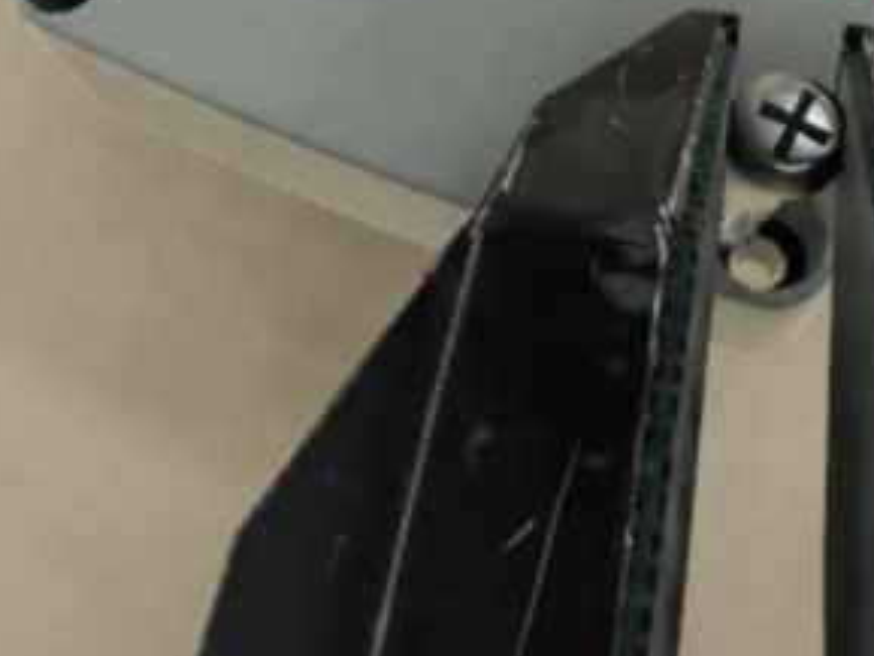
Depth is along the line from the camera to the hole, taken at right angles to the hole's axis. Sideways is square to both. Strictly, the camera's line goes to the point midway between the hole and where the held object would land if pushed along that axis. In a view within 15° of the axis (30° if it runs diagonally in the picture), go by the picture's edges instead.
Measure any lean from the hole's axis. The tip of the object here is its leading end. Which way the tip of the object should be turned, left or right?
It should be turned to the right.
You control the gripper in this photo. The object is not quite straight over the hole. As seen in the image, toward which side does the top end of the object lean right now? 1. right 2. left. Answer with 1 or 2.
1
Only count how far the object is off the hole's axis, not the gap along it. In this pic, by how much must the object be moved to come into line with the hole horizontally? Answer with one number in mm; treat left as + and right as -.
-3.4 mm
